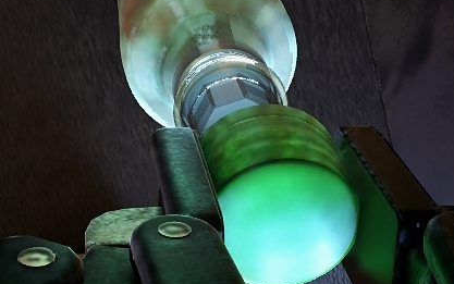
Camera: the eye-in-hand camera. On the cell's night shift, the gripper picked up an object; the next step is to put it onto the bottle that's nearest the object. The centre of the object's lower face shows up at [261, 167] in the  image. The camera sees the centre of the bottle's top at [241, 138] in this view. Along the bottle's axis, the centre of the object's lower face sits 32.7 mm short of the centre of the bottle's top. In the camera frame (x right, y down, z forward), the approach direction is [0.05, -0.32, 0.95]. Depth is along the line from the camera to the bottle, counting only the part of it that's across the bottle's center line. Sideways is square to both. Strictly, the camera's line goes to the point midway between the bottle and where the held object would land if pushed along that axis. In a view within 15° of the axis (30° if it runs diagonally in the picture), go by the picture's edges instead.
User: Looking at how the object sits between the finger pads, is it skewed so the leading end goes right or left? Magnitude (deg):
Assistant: left, 1°
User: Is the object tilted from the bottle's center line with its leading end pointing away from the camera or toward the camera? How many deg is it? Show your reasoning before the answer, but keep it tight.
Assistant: Leading end at [261, 167]
10 mm back along its center line: [272, 199]
If it were straight, that would be at [271, 190]
The difference has a component of 9.4 px away from the camera
At about 5.53 px/mm, that's 9.4 / 5.53 = 1.7 mm
Its rear end leans asin(1.7 / 10) = 10° that way, so its leading end points toward the camera
Answer: toward, 10°
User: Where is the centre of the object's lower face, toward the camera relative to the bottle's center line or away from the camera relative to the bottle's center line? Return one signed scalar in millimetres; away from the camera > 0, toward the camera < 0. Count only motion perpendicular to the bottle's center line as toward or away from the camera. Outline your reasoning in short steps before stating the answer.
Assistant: Leading end at [261, 167], bottle at [241, 138]
Gap along the axis ≈ 32.7 mm
Pushed straight on, it lands at [237, 107]
Its miss has a component of 30.7 px toward the camera
Scale that way ≈ 4.5 px/mm
Offset = 30.7 / 4.5 = 6.8 mm
Answer: -6.8
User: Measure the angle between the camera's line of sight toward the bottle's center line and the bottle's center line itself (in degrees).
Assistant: 22°
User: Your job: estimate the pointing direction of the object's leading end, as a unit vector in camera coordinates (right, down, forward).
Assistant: [0.02, -0.48, 0.88]
